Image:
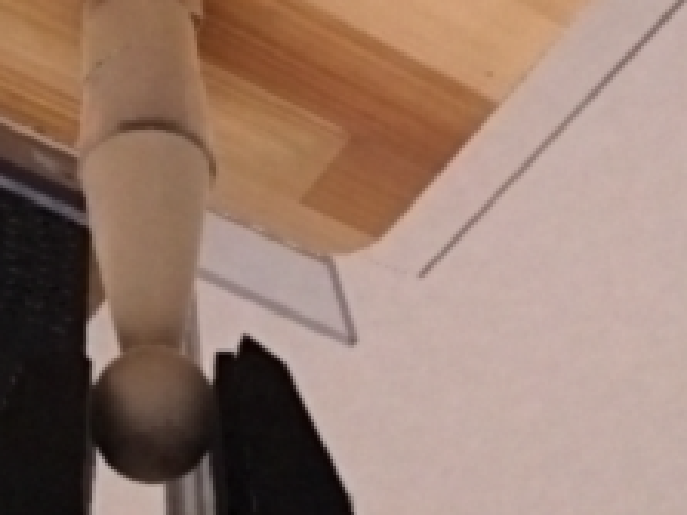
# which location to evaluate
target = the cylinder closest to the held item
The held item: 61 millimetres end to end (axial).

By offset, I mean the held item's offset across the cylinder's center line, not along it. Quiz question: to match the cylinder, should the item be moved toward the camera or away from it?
Away from it

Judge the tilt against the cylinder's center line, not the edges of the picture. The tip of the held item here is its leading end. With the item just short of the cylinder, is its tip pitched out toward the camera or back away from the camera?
Out toward the camera
